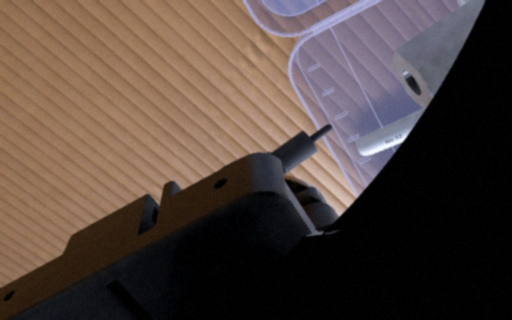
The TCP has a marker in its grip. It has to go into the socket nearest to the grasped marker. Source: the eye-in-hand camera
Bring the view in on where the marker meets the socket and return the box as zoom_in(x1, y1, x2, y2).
zoom_in(260, 0, 480, 220)
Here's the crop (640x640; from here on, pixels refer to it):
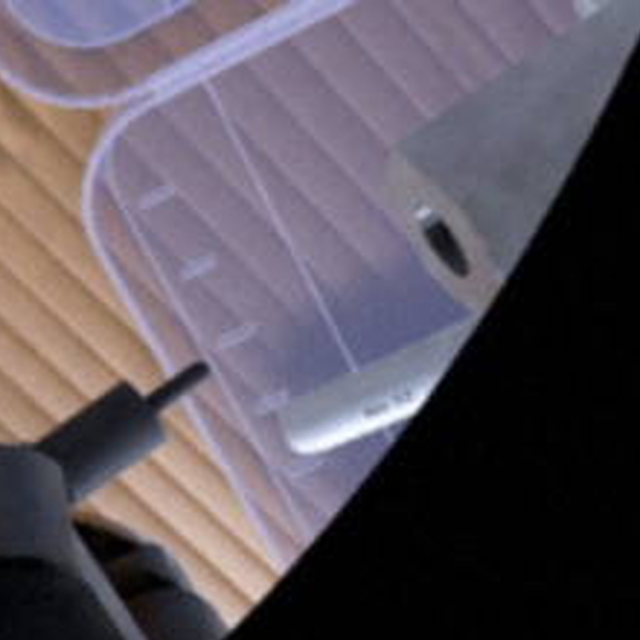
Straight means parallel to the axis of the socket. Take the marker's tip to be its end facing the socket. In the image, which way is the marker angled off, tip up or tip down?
Tip up
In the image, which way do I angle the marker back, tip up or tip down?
Tip down
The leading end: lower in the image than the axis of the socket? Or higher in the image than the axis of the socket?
Higher
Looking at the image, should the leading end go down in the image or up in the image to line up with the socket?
Down
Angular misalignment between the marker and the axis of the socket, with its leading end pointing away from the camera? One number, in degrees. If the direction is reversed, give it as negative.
5
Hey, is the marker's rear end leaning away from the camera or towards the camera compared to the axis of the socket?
Towards
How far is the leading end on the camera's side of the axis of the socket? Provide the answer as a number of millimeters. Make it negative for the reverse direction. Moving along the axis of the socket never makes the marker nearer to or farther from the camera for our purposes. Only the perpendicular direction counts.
0
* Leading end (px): [208, 365]
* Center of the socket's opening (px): [442, 241]
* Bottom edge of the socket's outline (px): [466, 277]
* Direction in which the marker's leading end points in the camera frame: [0.81, -0.58, 0.06]
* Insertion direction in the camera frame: [0.84, -0.55, -0.02]
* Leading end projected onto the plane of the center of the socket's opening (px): [428, 221]
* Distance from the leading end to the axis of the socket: 3 mm
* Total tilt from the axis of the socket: 5 degrees
